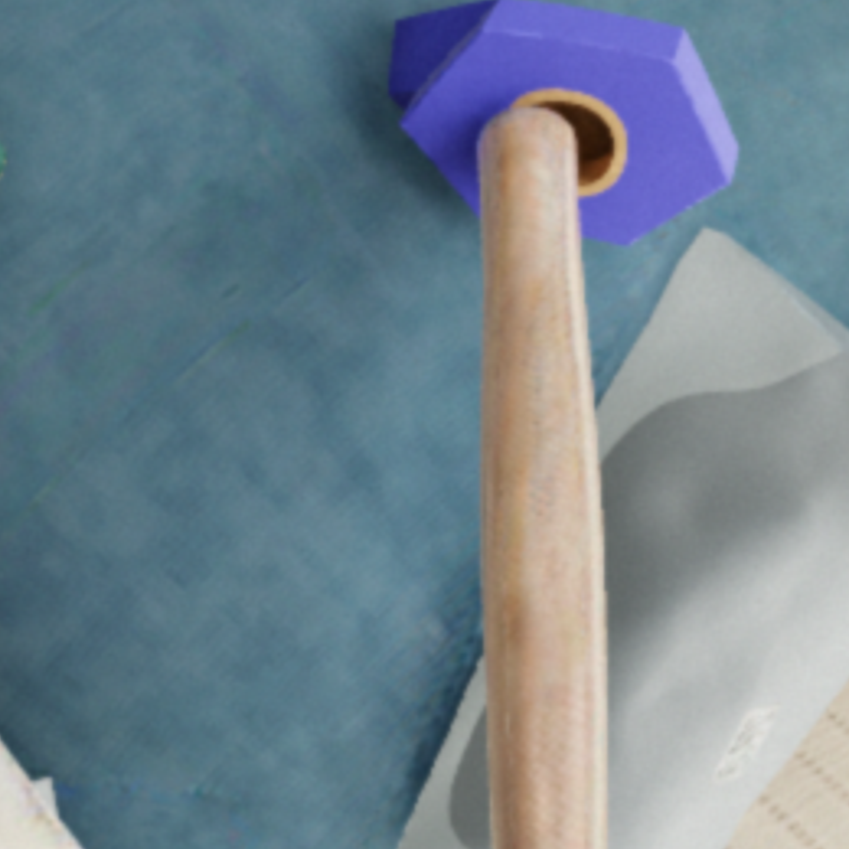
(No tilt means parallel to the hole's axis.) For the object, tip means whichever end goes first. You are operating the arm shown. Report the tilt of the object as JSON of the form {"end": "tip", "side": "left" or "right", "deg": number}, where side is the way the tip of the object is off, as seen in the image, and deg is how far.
{"end": "tip", "side": "left", "deg": 14}
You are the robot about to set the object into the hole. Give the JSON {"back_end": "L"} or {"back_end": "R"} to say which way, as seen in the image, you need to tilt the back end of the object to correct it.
{"back_end": "L"}
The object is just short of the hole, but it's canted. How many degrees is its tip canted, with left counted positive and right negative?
+14°
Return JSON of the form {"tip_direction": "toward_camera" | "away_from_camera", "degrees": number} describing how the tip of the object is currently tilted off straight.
{"tip_direction": "away_from_camera", "degrees": 3}
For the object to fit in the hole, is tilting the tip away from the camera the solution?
No
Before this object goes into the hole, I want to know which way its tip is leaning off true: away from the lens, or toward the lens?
Away from the lens
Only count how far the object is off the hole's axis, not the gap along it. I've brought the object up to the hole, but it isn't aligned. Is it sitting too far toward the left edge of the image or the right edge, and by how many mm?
The left edge, 8 mm
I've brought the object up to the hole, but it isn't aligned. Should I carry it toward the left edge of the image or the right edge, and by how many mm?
The right edge, 8 mm
